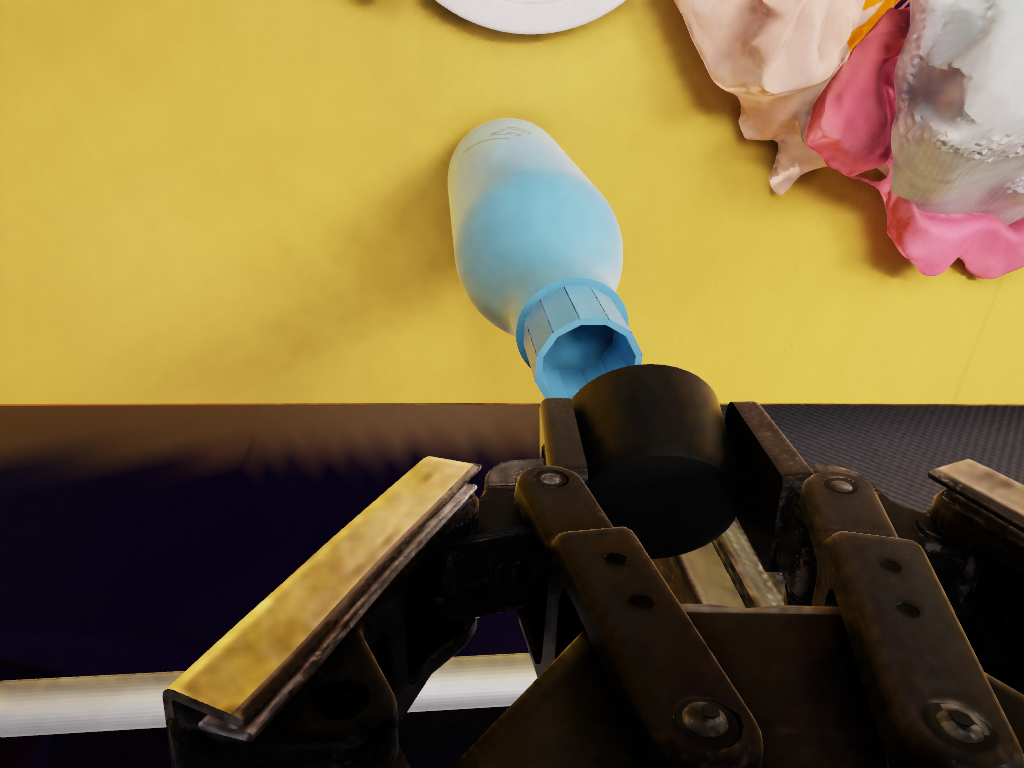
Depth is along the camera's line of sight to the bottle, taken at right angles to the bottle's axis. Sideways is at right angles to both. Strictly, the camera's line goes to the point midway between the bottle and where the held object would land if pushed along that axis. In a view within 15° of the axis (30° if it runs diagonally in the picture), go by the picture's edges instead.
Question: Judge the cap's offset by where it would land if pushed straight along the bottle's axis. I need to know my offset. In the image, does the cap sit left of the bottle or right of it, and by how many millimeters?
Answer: Right of it, 6.1 mm

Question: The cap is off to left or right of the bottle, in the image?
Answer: Right

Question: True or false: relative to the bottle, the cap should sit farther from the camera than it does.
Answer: True

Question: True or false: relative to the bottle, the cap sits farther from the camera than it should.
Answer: False

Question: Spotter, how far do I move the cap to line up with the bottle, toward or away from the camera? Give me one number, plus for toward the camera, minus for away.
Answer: -2.9 mm

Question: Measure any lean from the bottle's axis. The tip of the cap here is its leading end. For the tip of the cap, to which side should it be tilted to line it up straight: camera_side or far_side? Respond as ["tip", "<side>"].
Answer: ["tip", "far_side"]

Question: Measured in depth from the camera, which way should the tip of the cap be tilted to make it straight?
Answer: Away from the camera

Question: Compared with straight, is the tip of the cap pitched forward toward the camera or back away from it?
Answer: The tip is pitched forward toward the camera.

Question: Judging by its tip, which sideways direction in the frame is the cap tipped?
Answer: Right
